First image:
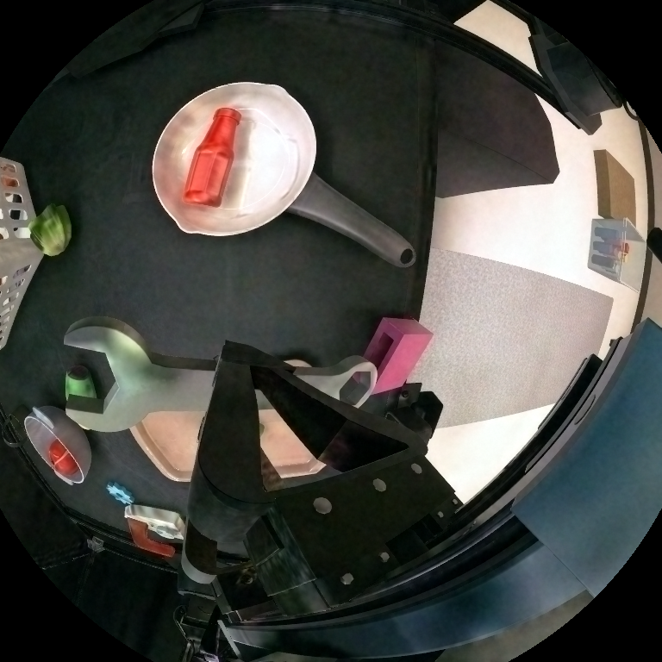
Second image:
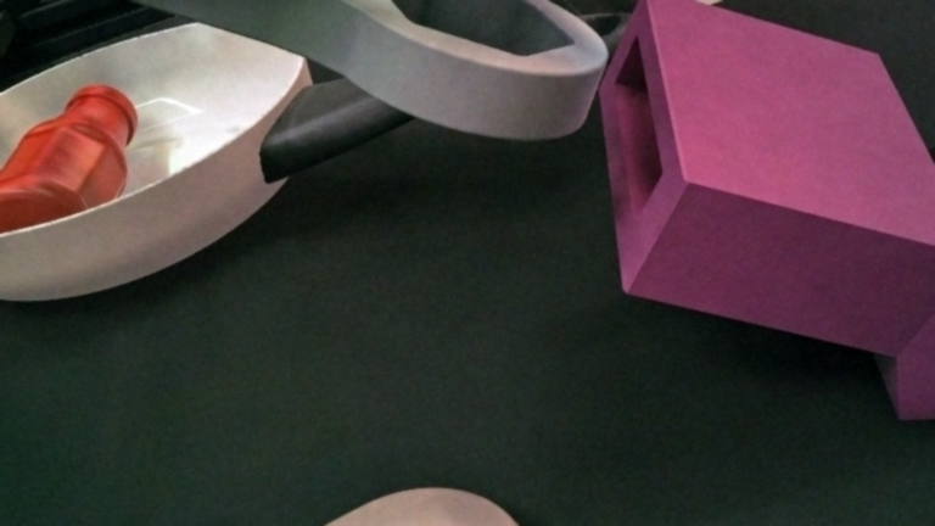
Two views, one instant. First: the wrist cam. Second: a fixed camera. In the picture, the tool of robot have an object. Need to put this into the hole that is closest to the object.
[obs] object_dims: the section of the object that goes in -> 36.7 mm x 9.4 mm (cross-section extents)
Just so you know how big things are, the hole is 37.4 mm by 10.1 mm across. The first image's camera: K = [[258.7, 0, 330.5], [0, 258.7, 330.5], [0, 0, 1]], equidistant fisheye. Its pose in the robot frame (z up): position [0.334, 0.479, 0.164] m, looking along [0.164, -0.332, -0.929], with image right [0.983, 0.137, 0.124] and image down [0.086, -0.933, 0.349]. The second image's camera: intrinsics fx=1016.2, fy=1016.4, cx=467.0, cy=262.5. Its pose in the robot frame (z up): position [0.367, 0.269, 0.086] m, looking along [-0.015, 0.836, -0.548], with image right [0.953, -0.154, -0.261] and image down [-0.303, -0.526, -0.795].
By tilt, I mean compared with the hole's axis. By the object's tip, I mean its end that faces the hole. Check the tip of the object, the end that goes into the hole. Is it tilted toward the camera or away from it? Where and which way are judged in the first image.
Away from it
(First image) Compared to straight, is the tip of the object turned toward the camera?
No
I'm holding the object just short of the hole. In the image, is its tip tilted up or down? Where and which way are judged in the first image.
Down
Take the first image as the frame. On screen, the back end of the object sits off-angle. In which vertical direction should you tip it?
Down
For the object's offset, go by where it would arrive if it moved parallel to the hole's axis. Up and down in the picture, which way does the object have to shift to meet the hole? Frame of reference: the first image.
Up
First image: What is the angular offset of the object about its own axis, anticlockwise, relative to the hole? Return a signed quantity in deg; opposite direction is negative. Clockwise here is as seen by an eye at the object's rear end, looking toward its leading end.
11
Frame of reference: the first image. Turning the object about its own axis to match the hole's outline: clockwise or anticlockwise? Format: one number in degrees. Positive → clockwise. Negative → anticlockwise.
11
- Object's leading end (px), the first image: (369, 384)
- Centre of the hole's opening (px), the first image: (376, 358)
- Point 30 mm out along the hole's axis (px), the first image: (346, 361)
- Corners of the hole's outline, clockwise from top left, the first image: (383, 331), (394, 340), (369, 383), (360, 374)
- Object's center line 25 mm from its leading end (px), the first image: (343, 385)
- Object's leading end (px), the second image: (597, 84)
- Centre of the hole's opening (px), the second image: (635, 123)
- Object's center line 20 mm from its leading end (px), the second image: (455, 40)
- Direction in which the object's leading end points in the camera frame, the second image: [0.96, 0.29, 0.05]
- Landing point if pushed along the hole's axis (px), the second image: (677, 106)
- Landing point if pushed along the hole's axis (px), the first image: (379, 382)
